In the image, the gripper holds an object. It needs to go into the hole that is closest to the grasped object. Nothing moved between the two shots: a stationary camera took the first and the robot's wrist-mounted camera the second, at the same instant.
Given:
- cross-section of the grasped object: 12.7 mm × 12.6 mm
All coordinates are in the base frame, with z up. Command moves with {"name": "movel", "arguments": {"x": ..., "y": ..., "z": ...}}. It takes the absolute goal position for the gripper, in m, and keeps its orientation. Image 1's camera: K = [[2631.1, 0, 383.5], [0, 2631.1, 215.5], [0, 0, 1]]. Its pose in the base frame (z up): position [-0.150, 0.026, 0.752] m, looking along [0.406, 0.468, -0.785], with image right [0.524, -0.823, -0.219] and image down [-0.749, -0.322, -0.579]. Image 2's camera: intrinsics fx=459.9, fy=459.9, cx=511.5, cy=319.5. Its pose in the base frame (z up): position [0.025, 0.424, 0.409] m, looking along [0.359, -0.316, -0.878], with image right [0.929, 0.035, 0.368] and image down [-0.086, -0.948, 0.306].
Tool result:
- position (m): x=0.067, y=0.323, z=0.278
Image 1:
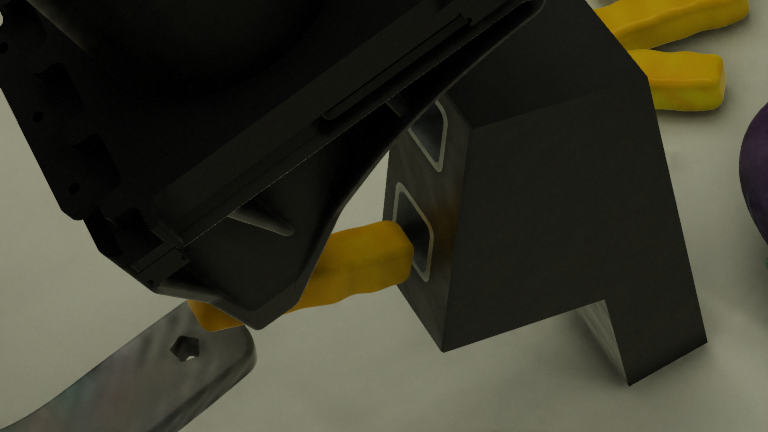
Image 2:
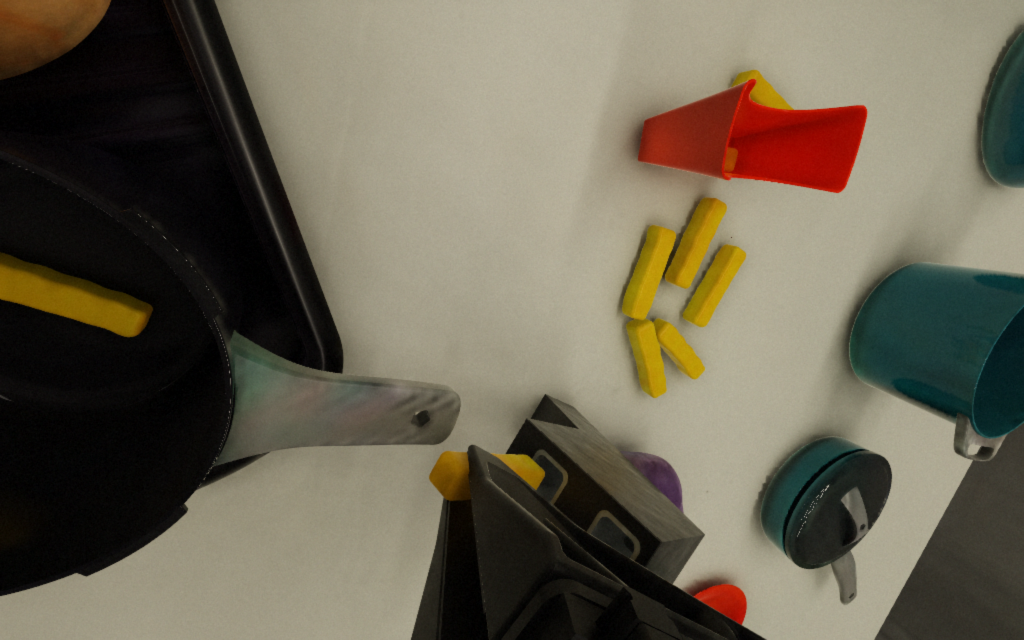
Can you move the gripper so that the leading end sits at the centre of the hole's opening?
{"name": "movel", "arguments": {"x": 0.070, "y": 0.322, "z": 0.281}}
